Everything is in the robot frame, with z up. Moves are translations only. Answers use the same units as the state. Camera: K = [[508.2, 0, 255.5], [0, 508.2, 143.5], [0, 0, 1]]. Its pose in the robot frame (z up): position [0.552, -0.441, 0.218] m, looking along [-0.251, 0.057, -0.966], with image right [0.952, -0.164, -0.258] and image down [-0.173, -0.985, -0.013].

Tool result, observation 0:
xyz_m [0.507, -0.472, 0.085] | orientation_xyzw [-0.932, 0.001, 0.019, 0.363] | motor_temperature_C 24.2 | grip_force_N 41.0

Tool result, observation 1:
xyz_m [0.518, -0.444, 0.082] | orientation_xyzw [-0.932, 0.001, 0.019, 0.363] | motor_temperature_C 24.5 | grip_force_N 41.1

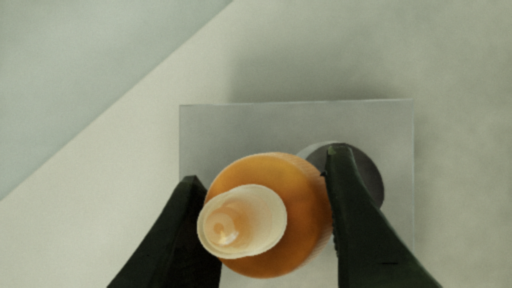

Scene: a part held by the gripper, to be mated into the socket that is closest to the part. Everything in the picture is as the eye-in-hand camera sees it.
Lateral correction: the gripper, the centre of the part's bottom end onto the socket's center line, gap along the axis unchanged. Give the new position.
[0.530, -0.443, 0.082]

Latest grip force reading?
41.1 N
